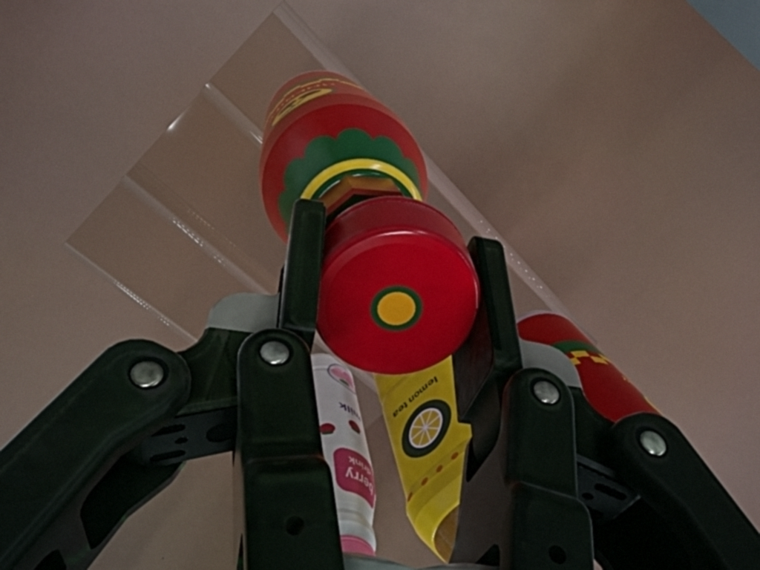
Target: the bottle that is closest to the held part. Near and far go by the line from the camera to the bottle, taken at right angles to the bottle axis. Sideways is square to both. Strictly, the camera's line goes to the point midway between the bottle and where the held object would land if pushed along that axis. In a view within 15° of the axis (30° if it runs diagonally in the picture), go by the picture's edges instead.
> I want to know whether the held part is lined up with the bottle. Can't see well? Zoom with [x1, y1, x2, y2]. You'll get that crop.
[250, 140, 500, 390]
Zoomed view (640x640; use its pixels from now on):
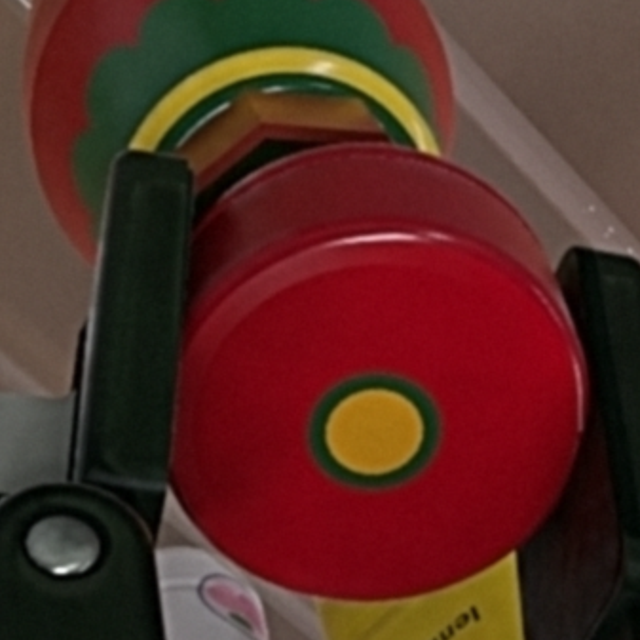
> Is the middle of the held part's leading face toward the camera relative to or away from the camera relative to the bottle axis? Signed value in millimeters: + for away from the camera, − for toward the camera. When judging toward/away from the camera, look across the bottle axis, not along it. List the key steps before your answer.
Leading end at (358, 327), bottle at (306, 271)
Gap along the axis ≈ 11.5 mm
Pushed straight on, it lands at (338, 284)
Its miss has a component of 25.0 px away from the camera
Scale that way ≈ 9.61 px/mm
Offset = 25.0 / 9.61 = 2.6 mm
Final answer: 2.6
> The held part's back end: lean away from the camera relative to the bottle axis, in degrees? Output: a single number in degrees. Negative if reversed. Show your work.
If it were straight, the held part would be seen about 24° from end-on
It's seen about 26° from end-on
Its back end leans 26 - 24 = 2° away from the camera, so its leading end points toward the camera
Final answer: 2
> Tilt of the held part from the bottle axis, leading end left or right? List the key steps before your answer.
Leading end at (358, 327)
10 mm back along its center line: (366, 379)
If it were straight, that would be at (378, 371)
The difference has a component of 14.2 px left
At about 11.78 px/mm, that's 14.2 / 11.78 = 1.2 mm
Its back end leans asin(1.2 / 10) = 7° that way, so its leading end points right
Final answer: right
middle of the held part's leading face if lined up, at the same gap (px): (323, 314)
